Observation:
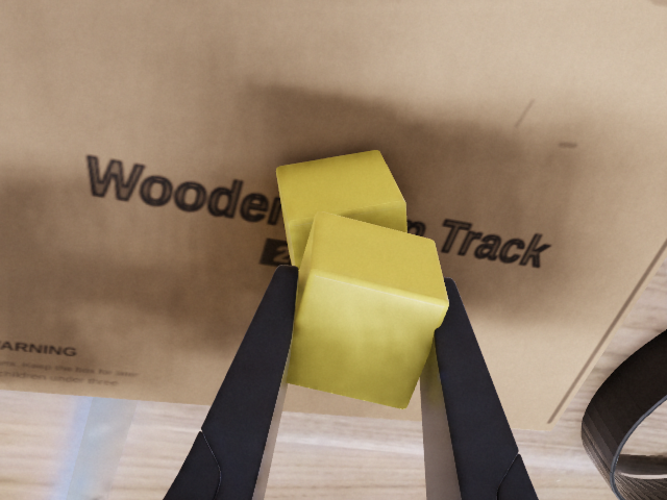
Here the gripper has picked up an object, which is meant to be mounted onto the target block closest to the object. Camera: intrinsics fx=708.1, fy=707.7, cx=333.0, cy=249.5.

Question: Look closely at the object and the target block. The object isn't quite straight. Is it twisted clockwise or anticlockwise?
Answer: clockwise
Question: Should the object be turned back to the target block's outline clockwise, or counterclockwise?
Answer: counterclockwise
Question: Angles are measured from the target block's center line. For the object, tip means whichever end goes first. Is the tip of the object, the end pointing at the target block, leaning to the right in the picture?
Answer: Yes
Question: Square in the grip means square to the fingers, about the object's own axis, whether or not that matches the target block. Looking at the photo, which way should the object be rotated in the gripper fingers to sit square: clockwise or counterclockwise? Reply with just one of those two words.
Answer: counterclockwise
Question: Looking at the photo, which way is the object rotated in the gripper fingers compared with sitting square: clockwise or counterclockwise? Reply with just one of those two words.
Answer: clockwise
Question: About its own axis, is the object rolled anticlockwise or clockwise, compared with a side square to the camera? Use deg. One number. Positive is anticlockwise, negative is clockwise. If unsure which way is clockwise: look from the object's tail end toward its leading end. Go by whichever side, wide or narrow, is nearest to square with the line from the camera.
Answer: -18
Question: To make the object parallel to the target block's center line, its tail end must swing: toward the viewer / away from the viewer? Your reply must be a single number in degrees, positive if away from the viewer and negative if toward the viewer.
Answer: 11
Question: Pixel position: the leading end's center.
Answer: (359, 275)
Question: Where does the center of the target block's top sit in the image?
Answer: (352, 260)
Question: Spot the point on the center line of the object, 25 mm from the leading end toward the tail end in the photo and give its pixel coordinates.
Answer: (361, 343)
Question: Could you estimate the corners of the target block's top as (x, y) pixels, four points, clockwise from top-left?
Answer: (288, 222), (407, 201), (410, 294), (302, 314)
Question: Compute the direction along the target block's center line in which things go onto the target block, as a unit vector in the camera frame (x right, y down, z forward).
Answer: [-0.18, -0.57, 0.80]
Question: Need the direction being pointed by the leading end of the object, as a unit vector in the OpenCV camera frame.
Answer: [0.02, -0.46, 0.89]
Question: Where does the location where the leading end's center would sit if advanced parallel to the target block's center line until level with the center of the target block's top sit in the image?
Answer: (353, 258)
